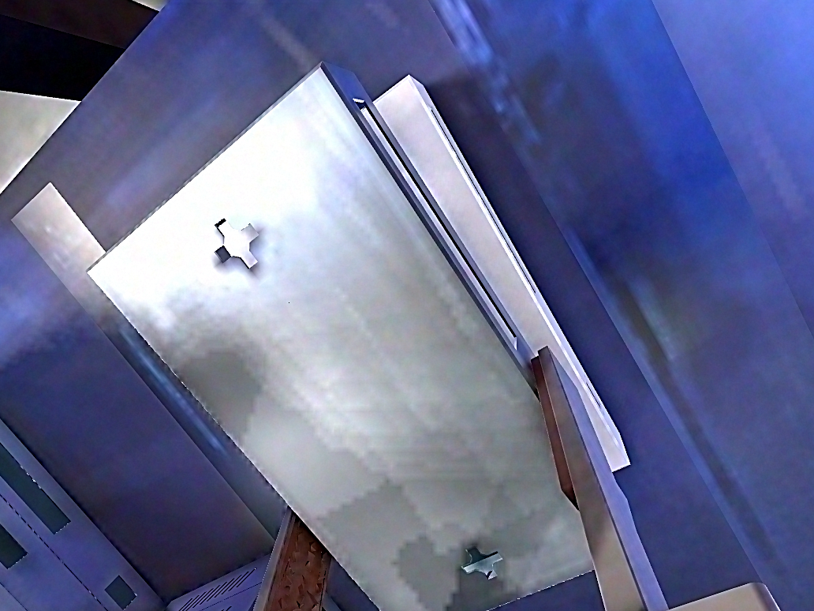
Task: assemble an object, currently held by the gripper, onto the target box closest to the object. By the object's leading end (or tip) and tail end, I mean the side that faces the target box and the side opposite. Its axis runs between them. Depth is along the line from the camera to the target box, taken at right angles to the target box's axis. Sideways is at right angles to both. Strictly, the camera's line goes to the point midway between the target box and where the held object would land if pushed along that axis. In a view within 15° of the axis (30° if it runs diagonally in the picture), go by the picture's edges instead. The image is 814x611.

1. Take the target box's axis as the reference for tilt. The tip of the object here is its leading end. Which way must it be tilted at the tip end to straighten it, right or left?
right

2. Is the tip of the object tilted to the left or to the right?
The tip is tilted to the left.

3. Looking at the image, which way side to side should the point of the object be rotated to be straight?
Right

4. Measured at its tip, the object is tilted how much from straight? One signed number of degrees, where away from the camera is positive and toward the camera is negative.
-2°

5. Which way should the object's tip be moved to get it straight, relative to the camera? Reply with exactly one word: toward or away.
away

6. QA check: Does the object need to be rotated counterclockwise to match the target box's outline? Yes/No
No

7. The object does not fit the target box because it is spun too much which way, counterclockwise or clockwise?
counterclockwise

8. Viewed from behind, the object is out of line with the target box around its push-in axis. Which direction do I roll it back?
Clockwise

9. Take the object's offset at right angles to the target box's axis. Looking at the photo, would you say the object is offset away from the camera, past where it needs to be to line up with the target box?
Yes

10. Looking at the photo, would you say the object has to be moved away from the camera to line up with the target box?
No

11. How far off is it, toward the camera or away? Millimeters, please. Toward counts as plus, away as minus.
-5.9 mm

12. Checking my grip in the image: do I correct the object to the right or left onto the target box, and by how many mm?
Right, 4.4 mm

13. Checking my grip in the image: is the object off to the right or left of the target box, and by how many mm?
Left, 4.4 mm
